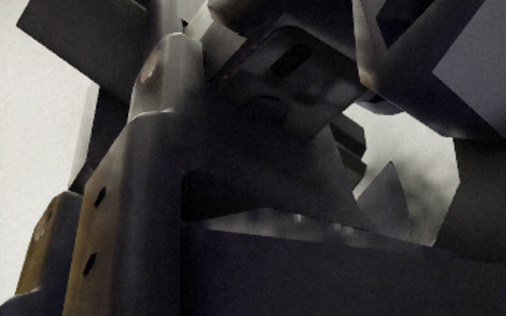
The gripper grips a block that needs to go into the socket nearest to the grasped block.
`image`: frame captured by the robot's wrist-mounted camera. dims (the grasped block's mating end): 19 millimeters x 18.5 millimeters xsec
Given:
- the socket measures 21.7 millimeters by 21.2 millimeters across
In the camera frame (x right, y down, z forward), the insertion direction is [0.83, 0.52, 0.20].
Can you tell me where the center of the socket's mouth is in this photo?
[365, 232]

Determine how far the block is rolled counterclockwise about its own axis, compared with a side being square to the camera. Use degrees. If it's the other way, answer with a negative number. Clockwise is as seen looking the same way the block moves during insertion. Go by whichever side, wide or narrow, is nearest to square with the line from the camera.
-24

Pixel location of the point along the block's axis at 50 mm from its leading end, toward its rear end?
[125, 38]

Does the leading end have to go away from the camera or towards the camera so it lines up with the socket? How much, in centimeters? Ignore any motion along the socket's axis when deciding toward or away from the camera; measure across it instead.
towards, 1.07 cm

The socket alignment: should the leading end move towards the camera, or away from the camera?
towards

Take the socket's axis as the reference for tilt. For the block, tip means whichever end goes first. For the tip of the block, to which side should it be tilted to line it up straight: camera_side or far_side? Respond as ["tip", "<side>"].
["tip", "far_side"]

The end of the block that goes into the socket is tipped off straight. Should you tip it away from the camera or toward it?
away

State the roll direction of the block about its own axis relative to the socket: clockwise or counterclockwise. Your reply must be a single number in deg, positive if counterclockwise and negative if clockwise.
-1

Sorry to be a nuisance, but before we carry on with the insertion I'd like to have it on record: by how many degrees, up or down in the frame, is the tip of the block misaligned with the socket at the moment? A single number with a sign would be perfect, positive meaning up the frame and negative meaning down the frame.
-3°

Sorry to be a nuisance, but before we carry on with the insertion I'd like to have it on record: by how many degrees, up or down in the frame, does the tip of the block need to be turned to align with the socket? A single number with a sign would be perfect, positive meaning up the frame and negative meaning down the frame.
+3°

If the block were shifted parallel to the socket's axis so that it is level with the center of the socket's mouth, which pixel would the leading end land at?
[356, 193]

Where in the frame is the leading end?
[340, 184]
